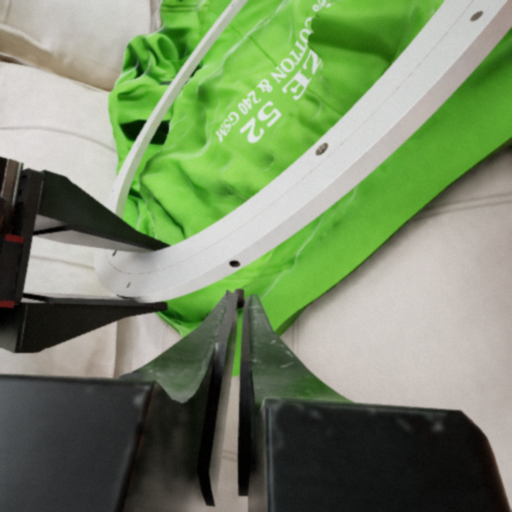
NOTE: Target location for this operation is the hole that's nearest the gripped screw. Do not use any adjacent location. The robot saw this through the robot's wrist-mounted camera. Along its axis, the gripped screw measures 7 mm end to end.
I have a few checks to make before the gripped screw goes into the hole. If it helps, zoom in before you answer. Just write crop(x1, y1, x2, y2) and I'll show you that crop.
crop(200, 240, 300, 340)
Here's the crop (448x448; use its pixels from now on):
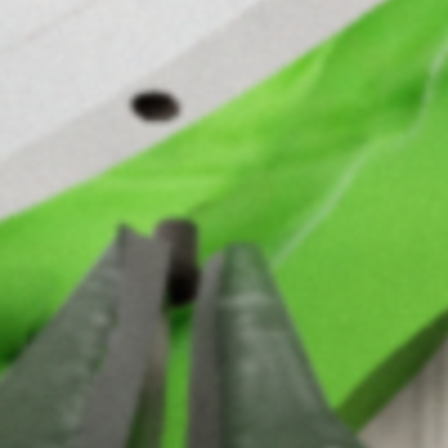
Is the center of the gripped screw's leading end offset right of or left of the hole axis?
Right
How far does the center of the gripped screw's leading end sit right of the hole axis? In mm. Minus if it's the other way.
3
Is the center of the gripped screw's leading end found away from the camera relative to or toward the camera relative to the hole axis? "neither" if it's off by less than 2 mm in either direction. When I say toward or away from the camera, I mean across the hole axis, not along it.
Away
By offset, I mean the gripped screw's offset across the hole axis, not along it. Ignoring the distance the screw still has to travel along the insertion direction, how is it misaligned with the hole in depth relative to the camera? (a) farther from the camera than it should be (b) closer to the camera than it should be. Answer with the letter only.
a
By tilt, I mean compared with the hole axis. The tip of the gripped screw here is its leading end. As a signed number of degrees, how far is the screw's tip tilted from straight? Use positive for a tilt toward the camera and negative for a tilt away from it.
-11°
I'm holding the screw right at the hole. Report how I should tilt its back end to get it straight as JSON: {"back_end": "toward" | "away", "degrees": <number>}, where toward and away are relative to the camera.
{"back_end": "away", "degrees": 11}
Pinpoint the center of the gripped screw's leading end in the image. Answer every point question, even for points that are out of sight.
[175, 233]
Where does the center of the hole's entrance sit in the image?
[155, 107]
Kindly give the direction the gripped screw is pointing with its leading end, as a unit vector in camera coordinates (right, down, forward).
[-0.02, -0.63, 0.77]
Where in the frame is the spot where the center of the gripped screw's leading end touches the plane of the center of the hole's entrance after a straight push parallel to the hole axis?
[184, 151]
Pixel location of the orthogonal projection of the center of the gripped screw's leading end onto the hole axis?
[146, 190]
